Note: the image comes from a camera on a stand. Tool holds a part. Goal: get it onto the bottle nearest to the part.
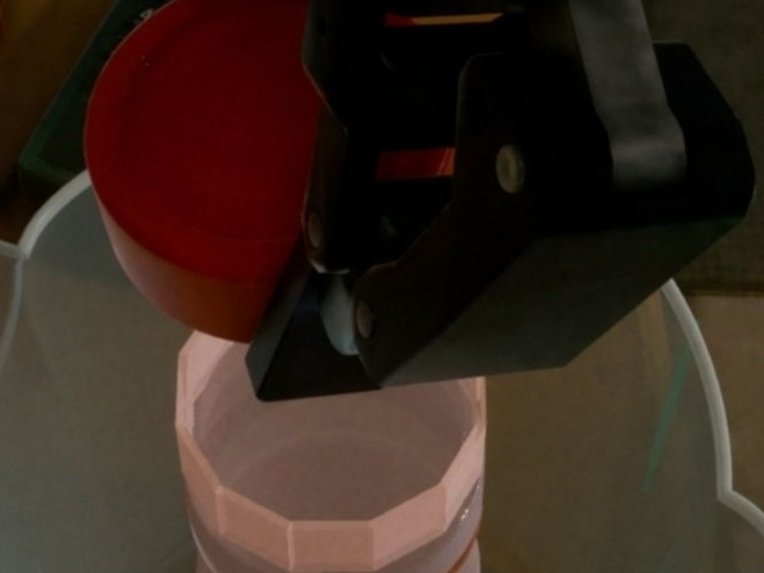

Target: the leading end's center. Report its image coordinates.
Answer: (287, 189)

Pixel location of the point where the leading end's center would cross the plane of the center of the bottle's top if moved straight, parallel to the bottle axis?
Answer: (291, 268)

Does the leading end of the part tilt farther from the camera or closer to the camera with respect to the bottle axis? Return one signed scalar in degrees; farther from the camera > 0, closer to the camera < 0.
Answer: -1

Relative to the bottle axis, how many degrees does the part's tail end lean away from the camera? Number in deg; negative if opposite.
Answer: 1

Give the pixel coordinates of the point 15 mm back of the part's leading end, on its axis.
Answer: (273, 132)

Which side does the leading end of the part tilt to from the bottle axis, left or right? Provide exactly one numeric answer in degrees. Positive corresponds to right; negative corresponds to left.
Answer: 5

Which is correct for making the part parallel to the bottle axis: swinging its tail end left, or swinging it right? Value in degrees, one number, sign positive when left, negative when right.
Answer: -5

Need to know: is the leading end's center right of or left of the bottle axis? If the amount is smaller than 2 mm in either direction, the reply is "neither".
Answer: left

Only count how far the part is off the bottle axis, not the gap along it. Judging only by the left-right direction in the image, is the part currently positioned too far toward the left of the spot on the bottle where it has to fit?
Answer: Yes

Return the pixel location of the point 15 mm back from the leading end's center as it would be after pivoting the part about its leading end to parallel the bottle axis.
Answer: (283, 133)

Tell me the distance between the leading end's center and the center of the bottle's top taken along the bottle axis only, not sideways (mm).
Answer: 22.6 mm

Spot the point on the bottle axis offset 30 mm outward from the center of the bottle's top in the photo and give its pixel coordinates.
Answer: (328, 287)

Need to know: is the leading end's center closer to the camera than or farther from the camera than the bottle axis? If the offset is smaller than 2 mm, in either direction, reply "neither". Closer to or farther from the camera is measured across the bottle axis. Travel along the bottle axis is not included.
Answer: farther

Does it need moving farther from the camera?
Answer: No.

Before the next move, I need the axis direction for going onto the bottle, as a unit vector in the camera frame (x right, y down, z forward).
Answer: [-0.04, 0.54, 0.84]

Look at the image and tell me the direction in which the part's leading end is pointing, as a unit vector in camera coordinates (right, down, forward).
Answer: [0.06, 0.54, 0.84]

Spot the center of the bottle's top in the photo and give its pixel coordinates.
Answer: (331, 388)
